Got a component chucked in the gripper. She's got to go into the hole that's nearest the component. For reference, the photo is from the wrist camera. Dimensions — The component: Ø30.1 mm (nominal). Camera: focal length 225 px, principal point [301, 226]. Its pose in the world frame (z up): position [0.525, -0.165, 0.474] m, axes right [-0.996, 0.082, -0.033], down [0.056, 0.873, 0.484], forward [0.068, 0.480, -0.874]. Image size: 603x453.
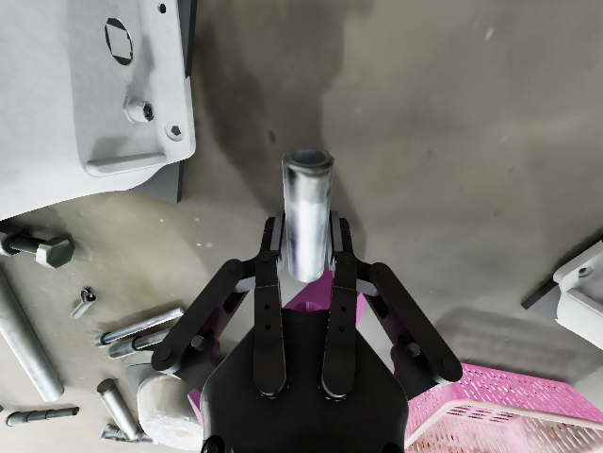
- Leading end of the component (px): [306, 268]
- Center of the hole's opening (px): [308, 315]
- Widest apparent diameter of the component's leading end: 35 px
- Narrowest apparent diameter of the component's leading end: 28 px
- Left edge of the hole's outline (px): [290, 314]
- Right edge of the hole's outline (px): [326, 316]
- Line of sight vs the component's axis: 38°
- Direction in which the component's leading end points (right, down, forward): [0.00, 0.75, 0.66]
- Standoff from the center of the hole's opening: 43 mm
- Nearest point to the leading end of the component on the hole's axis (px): [309, 279]
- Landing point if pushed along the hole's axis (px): [305, 303]
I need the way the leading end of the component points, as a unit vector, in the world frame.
[0.09, 0.97, -0.21]
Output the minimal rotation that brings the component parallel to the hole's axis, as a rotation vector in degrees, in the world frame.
[12, -1, 0]
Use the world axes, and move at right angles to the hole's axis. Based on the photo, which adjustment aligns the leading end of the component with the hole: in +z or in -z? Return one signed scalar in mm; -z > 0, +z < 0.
-14
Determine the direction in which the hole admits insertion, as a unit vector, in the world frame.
[0.09, 1.00, 0.00]
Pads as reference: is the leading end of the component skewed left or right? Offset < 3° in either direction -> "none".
none
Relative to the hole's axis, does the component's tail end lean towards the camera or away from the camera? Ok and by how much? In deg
Towards, 12°
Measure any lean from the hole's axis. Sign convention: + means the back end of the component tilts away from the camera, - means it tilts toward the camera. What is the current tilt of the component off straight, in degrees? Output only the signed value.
-12
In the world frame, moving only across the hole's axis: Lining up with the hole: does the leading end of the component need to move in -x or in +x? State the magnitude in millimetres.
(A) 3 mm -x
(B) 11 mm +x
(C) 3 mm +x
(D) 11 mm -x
A
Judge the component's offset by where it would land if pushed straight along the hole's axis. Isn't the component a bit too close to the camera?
No
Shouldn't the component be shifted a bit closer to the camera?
Yes
